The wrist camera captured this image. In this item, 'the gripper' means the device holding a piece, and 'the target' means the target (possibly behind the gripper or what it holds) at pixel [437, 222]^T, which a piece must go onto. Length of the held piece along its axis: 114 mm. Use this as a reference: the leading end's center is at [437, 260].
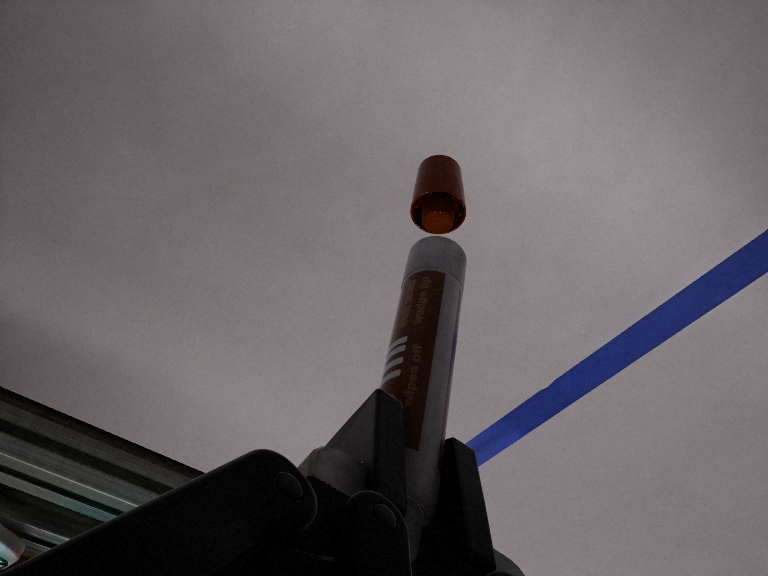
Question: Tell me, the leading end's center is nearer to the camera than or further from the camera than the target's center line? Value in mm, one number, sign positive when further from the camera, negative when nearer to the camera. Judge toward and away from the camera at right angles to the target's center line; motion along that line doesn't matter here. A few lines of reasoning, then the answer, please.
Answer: Leading end at [437, 260], target at [437, 222]
Gap along the axis ≈ 21.6 mm
Pushed straight on, it lands at [438, 215]
Its miss has a component of 7.1 px nearer to the camera
Scale that way ≈ 2.5 px/mm
Offset = 7.1 / 2.5 = 2.8 mm
So: -2.8
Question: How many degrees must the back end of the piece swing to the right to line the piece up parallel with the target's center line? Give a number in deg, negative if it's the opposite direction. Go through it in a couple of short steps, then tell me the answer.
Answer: Leading end at [437, 260]
50 mm back along its center line: [417, 375]
If it were straight, that would be at [433, 389]
The difference has a component of 16.3 px to the left
At about 4.02 px/mm, that's 16.3 / 4.02 = 4.1 mm
Its back end leans asin(4.1 / 50) = 5° that way, so its leading end points to the right
So: 5
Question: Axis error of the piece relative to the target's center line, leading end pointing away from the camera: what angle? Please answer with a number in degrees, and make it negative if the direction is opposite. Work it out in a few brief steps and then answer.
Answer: Leading end at [437, 260]
50 mm back along its center line: [417, 375]
If it were straight, that would be at [433, 389]
The difference has a component of 12.9 px nearer to the camera
At about 2.63 px/mm, that's 12.9 / 2.63 = 4.9 mm
Its back end leans asin(4.9 / 50) = 6° that way, so its leading end points further from the camera
So: 6
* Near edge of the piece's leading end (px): [438, 235]
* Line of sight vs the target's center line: 38 deg
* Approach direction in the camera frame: [0.07, -0.68, 0.73]
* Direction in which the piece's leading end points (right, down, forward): [0.15, -0.60, 0.79]
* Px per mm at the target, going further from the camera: 2.5
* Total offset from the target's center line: 2.8 mm
